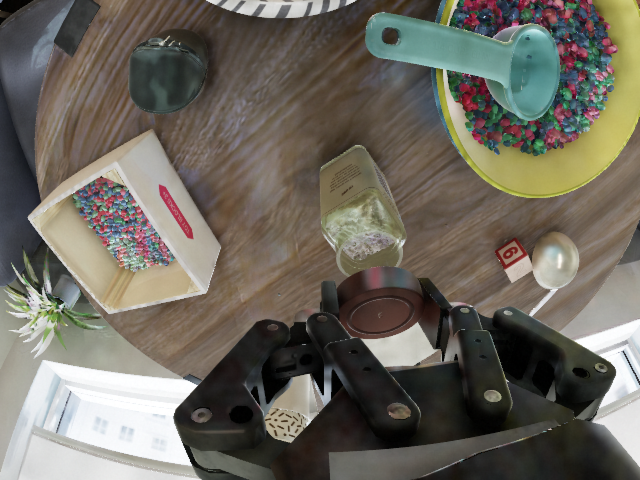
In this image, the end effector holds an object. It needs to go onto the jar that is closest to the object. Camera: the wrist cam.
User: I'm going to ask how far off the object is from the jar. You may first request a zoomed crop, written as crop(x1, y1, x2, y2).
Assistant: crop(290, 190, 450, 350)
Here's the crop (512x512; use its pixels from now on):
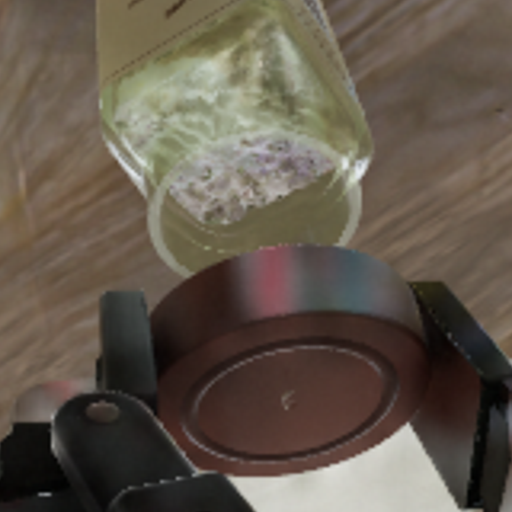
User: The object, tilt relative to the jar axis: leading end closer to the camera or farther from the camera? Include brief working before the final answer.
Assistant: If it were straight, the object would be seen about 49° from end-on
It's seen about 54° from end-on
Its tail end leans 54 - 49 = 5° farther from the camera, so its leading end points closer to the camera
=> Closer
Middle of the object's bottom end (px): (278, 339)
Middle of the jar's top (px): (256, 216)
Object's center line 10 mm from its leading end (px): (288, 392)
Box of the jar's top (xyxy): [149, 130, 361, 291]
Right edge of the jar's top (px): (362, 194)
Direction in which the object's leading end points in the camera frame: [-0.03, -0.68, 0.73]
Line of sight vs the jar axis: 43 degrees
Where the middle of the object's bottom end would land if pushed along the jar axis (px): (255, 216)
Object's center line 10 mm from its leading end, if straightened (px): (287, 388)
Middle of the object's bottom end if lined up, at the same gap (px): (279, 340)
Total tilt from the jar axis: 5 degrees
